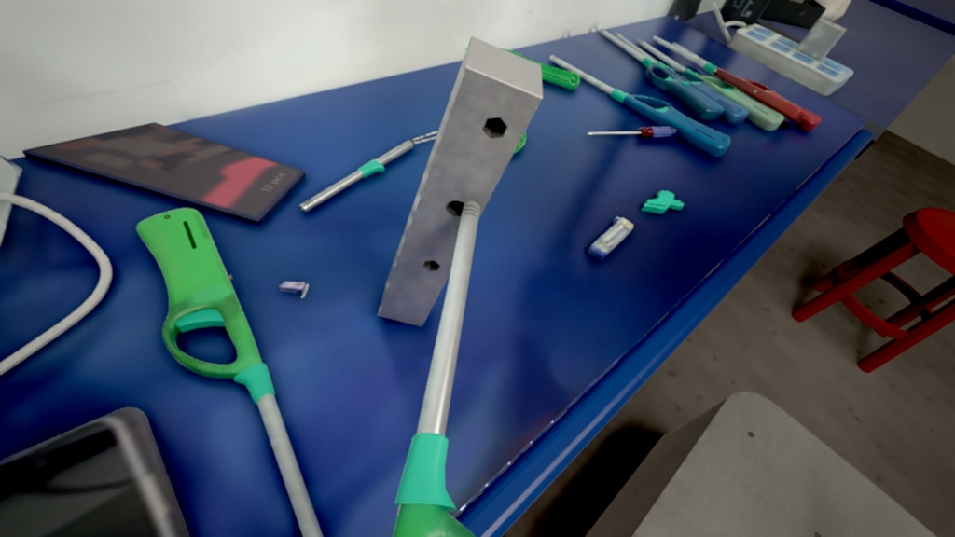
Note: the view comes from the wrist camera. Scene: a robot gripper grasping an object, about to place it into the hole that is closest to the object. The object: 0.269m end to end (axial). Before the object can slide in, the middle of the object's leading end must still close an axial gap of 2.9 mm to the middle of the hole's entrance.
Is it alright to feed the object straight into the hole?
No. Move the object 6.7 mm to the left and 6.1 mm away from the viewer. Then slide it straight in.
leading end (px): (472, 205)
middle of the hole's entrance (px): (457, 208)
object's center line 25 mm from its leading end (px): (466, 244)
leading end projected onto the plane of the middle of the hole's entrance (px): (472, 201)
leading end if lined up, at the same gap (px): (457, 212)
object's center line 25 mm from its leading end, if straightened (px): (468, 243)
